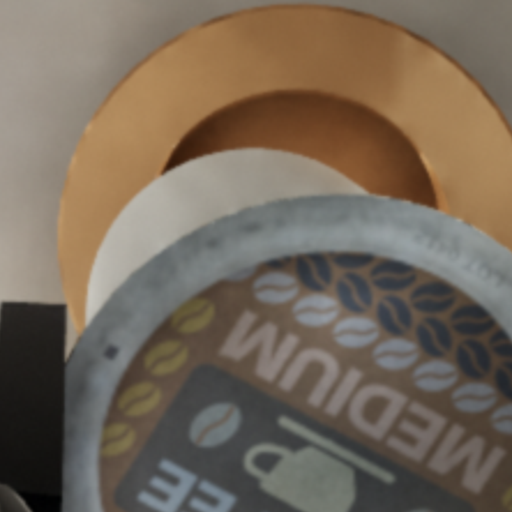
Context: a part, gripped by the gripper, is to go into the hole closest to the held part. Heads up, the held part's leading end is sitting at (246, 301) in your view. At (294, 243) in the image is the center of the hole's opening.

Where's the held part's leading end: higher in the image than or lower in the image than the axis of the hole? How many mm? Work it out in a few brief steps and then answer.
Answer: Leading end at (246, 301), hole at (294, 243)
Gap along the axis ≈ 35.1 mm
Pushed straight in, it lands at (251, 261)
Its miss has a component of 18.3 px toward the bottom of the picture
Scale that way ≈ 7.43 px/mm
Offset = 18.3 / 7.43 = 2.5 mm
Final answer: 2.5 mm lower

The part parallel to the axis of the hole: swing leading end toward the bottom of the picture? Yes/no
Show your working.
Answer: Leading end at (246, 301)
30 mm back along its center line: (293, 401)
If it were straight, that would be at (239, 348)
The difference has a component of 53.9 px toward the bottom of the picture
At about 10.11 px/mm, that's 53.9 / 10.11 = 5.3 mm
Its back end leans asin(5.3 / 30) = 10° that way, so its leading end points toward the top of the picture
Final answer: yes

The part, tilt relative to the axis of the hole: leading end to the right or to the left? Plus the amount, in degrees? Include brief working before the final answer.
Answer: Leading end at (246, 301)
30 mm back along its center line: (293, 401)
If it were straight, that would be at (239, 348)
The difference has a component of 55.1 px to the right
At about 10.36 px/mm, that's 55.1 / 10.36 = 5.3 mm
Its back end leans asin(5.3 / 30) = 10° that way, so its leading end points to the left
Final answer: 10° left
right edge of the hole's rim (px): (453, 246)
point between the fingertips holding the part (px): (300, 407)
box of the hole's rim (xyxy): [140, 90, 452, 395]
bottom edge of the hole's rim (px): (292, 396)
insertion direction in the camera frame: [0.16, -0.08, 0.98]
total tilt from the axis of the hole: 15°
